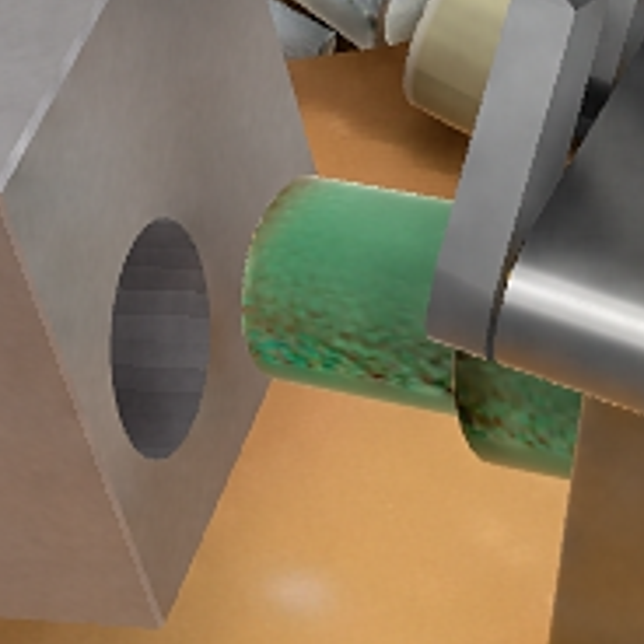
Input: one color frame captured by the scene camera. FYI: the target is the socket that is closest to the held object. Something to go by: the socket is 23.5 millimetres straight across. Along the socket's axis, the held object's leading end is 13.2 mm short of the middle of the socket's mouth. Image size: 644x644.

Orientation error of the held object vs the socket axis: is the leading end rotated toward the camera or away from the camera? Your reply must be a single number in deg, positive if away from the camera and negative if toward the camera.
5.8
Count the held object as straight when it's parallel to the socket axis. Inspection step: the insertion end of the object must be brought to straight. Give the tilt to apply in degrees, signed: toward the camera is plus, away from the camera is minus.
5.8°
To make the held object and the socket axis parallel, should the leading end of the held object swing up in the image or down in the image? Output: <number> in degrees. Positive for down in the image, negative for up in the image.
7.0
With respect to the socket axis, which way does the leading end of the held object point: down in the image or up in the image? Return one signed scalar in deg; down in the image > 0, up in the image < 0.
-7.0
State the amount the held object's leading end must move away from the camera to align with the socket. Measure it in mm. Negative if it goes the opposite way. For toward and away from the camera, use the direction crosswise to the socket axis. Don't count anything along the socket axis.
0.3
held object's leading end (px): (290, 277)
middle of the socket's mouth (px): (162, 339)
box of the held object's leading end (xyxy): [238, 174, 339, 379]
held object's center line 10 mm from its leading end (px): (383, 294)
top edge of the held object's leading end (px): (305, 174)
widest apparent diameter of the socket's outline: 241 px
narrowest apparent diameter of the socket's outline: 99 px
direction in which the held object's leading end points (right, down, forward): [-0.93, -0.19, 0.32]
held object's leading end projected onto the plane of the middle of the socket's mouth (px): (163, 271)
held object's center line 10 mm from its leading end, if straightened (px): (388, 282)
